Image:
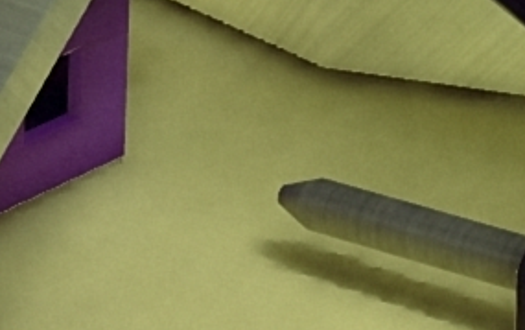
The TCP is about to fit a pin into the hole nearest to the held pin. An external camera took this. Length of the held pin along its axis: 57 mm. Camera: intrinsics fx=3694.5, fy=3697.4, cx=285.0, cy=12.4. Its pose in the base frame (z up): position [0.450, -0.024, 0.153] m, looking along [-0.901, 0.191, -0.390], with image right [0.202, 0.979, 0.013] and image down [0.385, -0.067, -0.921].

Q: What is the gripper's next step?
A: Swing the pin's rear end 4° down in the image, pivoting on its leading end. Shift the pin 0.9 mm up in the image and 4.1 mm closer to the camera. Then push it straight in.

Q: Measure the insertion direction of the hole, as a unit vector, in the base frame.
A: [-0.77, -0.64, 0.02]

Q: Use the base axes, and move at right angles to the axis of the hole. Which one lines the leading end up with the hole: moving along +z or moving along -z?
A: +z

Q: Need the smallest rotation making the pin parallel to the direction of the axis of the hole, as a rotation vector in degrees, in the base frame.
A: [-2, 2, -3]

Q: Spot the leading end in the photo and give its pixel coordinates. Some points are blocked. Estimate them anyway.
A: (281,194)

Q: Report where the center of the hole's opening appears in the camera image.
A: (51,94)

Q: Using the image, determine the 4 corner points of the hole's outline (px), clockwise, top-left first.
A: (28,74), (73,54), (72,115), (28,135)

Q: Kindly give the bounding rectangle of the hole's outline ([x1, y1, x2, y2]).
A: [28, 54, 73, 135]

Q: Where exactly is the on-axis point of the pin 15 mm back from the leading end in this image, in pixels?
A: (419,234)

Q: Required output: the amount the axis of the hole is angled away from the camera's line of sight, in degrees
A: 53

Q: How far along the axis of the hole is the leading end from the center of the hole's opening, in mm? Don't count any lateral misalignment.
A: 25.4 mm

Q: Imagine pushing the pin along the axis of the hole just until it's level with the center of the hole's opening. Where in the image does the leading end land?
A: (72,113)

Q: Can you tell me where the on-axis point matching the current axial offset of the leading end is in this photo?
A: (261,175)

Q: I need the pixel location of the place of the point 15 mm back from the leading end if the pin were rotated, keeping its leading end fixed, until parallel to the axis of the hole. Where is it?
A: (413,245)

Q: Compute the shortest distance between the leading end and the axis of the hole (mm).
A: 4.2
